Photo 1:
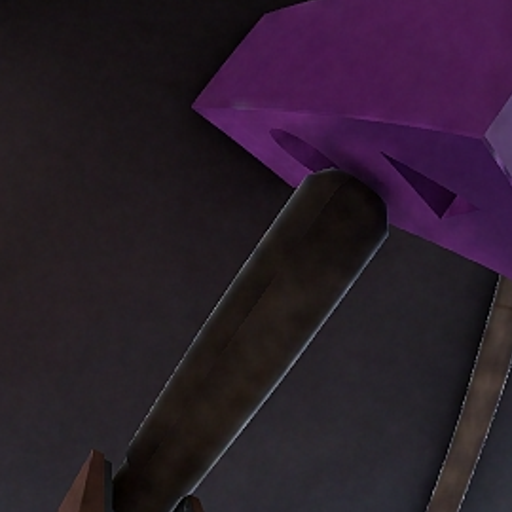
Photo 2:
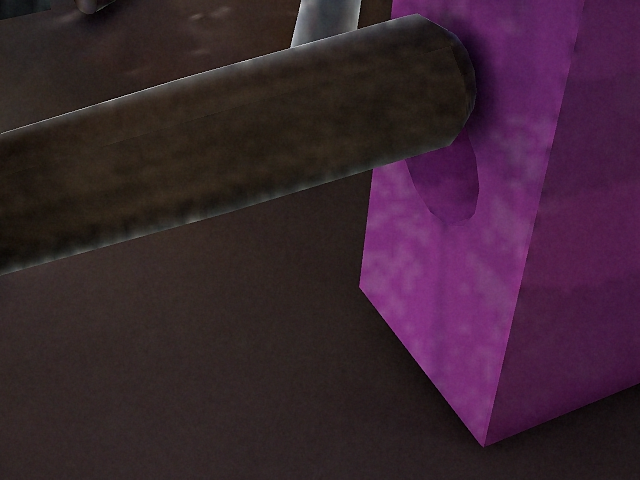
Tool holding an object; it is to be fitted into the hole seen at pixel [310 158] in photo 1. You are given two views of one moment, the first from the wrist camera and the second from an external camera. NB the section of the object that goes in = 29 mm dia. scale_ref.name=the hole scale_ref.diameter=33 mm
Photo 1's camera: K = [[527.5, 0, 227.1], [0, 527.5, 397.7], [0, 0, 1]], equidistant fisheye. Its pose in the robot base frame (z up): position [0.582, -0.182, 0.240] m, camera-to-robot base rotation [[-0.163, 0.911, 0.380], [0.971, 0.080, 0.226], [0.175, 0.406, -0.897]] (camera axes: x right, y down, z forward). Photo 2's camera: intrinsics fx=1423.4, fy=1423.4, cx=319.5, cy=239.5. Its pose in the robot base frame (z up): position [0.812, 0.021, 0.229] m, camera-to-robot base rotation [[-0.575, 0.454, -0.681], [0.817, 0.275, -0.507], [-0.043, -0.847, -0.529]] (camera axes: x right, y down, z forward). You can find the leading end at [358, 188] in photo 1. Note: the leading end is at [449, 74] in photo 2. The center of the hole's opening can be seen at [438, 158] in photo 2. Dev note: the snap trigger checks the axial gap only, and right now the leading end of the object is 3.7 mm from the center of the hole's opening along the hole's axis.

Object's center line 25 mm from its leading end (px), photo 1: [309, 257]
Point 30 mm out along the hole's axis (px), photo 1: [257, 230]
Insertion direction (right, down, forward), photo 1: [0.58, -0.78, -0.24]
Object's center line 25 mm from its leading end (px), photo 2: [348, 103]
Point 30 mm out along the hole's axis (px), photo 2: [323, 194]
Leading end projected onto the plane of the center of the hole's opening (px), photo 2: [464, 70]
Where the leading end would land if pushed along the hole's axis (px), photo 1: [365, 179]
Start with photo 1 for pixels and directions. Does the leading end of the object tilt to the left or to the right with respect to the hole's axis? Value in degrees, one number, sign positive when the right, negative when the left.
-1
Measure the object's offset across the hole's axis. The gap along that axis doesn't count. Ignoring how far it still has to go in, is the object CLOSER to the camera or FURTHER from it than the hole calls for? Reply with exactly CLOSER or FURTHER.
CLOSER
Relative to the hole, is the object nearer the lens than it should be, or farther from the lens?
Nearer
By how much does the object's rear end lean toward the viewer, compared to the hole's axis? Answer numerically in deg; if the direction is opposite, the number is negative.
0
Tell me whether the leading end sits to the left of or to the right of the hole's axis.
Right
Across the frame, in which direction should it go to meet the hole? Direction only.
left
